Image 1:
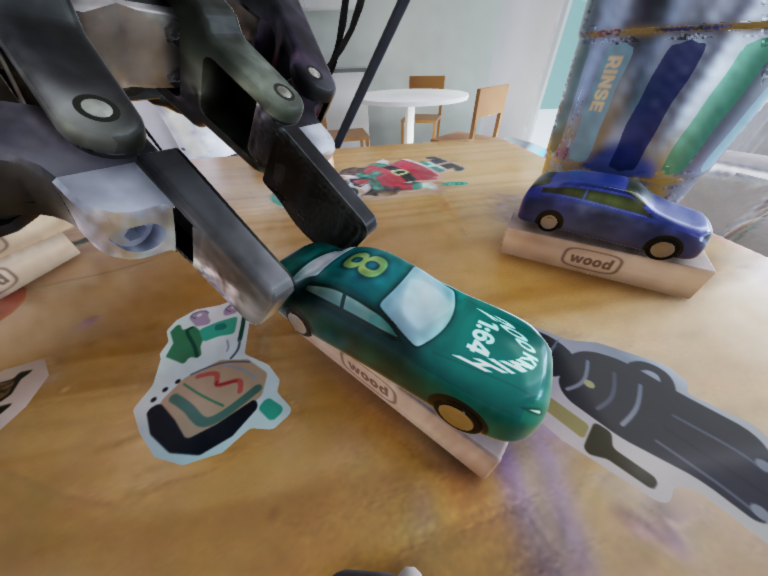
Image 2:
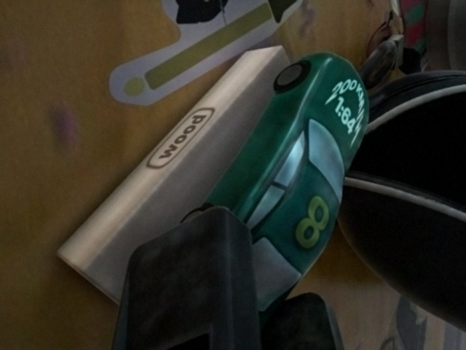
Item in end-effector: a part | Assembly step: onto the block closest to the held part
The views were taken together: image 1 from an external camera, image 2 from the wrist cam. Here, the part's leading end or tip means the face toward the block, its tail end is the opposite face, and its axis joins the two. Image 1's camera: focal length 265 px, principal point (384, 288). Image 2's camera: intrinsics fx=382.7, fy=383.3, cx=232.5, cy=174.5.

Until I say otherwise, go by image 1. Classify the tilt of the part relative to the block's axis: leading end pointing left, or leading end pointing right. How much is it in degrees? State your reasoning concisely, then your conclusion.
Leading end at (390, 336)
20 mm back along its center line: (392, 278)
If it were straight, that would be at (390, 279)
The difference has a component of 2.1 px right
At about 4.51 px/mm, that's 2.1 / 4.51 = 0.5 mm
Its tail end leans asin(0.5 / 20) = 1° that way, so its leading end points left
Answer: Left, 1°
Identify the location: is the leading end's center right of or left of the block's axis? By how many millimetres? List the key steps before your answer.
Leading end at (390, 336), block at (392, 335)
Gap along the axis ≈ 6.4 mm
Pushed straight on, it lands at (390, 350)
Its miss has a component of 1.5 px left
Scale that way ≈ 3.4 px/mm
Offset = 1.5 / 3.4 = 0.4 mm
Answer: Left, 0.4 mm
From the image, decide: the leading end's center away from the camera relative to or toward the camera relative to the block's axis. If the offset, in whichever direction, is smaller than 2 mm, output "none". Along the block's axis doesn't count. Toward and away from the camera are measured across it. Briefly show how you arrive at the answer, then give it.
Image 1: leading end at (390, 336), block at (392, 335)
Image 2: leading end at (258, 181), block at (224, 174)
Let g be the gap along the axis, d the offset away from image 1's camera, and s the offset to the right in image 1
s ≈ -0.4 mm
In image 1 it looks -0.4 mm out along the axis: 0.62 g + 0.78 d = -0.4
In image 2 it looks 8.4 mm out along the axis: 0.67 g - 0.74 d - 0.02 s = 8.4
Solving: g = 6.4 mm, d = -5.6 mm
Answer: Toward
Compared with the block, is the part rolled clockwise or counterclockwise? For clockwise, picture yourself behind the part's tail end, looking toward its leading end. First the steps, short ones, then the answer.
Across its leading end, its midline runs from (307, 294) to (511, 398)
Matched to the block, that would run from (315, 289) to (507, 410)
So it's rolled about 6° counterclockwise
Answer: Counterclockwise
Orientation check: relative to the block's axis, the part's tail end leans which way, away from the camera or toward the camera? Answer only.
Away
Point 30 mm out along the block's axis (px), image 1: (392, 252)
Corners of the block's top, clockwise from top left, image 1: (283, 303), (336, 268), (537, 377), (499, 464)
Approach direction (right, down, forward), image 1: [0.02, 0.75, 0.66]
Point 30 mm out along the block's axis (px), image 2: (329, 192)
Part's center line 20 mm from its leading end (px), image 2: (327, 191)
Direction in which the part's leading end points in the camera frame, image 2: [-0.66, -0.08, 0.75]
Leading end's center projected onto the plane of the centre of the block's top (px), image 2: (240, 178)
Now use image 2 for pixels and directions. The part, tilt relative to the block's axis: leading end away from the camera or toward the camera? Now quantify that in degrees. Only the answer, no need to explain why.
Away, 2°
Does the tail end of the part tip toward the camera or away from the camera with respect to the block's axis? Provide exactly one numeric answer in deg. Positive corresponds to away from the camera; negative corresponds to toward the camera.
-2
